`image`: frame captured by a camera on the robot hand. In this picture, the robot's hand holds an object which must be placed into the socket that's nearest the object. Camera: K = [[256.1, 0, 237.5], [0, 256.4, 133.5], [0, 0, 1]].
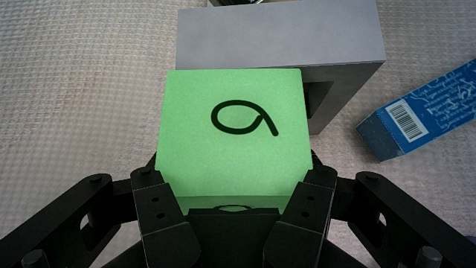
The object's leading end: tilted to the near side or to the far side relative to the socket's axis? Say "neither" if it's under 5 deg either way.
far side
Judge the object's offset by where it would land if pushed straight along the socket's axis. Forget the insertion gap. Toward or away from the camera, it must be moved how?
Away from the camera
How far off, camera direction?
26.0 mm too close to the camera.
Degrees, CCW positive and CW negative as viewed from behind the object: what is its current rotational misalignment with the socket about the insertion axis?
-5°
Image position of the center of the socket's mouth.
x=269, y=105
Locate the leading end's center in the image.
x=234, y=102
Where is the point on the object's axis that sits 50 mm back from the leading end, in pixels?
x=234, y=177
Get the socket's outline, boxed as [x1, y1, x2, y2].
[209, 80, 335, 122]
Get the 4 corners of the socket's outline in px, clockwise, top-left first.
x=209, y=87, x=335, y=80, x=311, y=118, x=225, y=122
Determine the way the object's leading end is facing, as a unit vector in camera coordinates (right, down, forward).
[0.00, -0.90, 0.43]
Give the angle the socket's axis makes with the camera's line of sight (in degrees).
69 deg
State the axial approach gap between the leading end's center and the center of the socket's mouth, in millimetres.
6.5 mm
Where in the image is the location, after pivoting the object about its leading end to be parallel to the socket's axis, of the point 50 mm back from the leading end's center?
x=235, y=180
